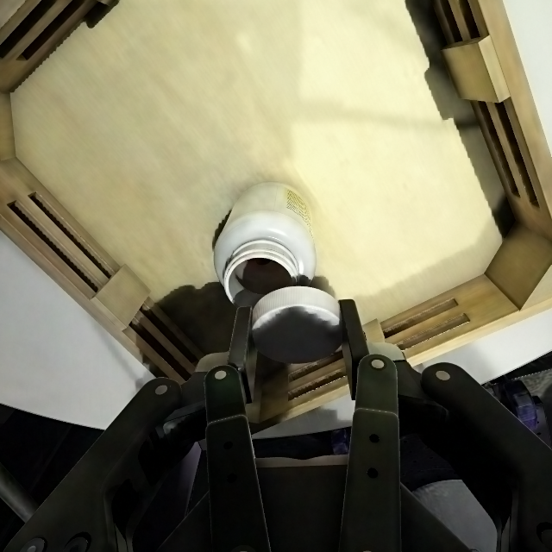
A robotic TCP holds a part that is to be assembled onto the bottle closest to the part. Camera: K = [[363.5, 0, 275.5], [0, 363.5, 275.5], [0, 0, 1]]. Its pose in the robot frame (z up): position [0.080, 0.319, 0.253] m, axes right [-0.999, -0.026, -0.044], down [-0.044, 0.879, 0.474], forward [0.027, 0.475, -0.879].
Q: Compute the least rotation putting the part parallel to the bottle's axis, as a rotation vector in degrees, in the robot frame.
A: [15, 3, 0]
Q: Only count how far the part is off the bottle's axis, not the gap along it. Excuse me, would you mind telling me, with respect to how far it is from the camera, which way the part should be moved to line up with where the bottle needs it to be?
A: Nearer the camera
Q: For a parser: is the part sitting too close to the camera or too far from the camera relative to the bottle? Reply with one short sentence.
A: It is too far from the camera.
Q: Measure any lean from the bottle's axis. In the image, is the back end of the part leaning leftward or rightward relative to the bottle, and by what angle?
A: Rightward, 3°
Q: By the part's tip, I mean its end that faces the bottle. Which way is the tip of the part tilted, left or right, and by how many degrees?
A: Left, 3 degrees
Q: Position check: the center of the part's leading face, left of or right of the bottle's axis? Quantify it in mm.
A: right, 18 mm
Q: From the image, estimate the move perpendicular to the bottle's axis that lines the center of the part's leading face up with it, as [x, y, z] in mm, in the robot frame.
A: [17.7, -5.5, 0.0]
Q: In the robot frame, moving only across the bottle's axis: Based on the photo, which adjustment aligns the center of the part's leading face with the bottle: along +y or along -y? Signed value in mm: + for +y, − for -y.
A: -6
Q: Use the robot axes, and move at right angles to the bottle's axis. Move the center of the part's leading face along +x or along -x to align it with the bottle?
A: +x
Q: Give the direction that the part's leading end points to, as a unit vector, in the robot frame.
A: [0.05, -0.25, -0.97]
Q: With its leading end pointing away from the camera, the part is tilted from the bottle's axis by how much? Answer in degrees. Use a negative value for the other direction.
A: -14
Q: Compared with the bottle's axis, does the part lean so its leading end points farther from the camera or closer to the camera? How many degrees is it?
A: closer, 14°
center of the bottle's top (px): (260, 287)
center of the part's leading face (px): (296, 318)
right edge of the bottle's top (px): (297, 290)
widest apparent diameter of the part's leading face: 90 px
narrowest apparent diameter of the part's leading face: 59 px
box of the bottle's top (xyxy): [224, 254, 296, 317]
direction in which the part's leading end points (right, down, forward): [0.00, -0.68, 0.73]
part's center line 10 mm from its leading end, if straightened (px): (297, 331)
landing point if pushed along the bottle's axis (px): (296, 298)
